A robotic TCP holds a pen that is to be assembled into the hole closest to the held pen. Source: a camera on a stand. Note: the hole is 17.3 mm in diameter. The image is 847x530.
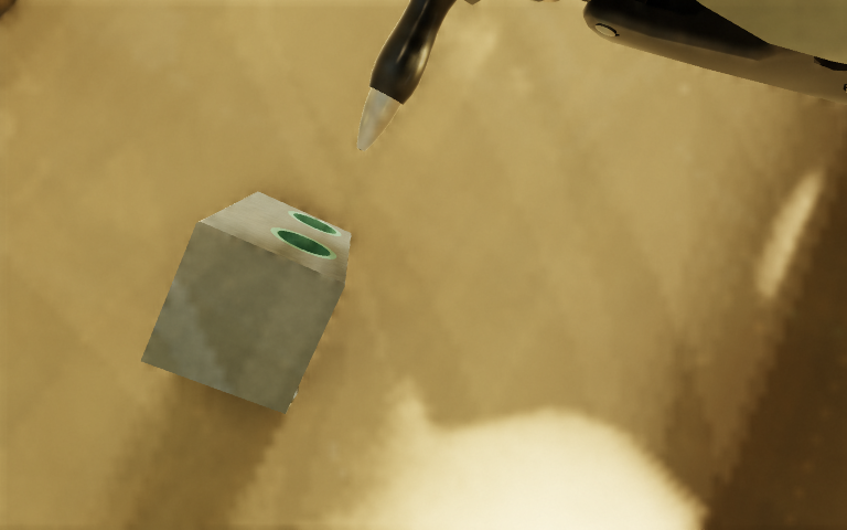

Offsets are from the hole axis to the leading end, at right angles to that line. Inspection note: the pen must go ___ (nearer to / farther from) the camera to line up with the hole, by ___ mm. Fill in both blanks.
Farther from, 5.2 mm

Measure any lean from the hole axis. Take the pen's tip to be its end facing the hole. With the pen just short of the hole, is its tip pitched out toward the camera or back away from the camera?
Back away from the camera

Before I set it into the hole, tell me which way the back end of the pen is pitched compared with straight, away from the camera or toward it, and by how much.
Toward the camera by 2.7°

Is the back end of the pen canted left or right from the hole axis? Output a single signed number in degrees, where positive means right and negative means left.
1.1
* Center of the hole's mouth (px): (304, 243)
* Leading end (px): (360, 150)
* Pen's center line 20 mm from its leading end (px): (391, 85)
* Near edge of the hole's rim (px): (301, 248)
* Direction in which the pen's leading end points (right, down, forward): [-0.46, 0.87, 0.20]
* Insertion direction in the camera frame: [-0.43, 0.89, 0.16]
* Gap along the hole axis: 33.1 mm
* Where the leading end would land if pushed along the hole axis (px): (314, 251)
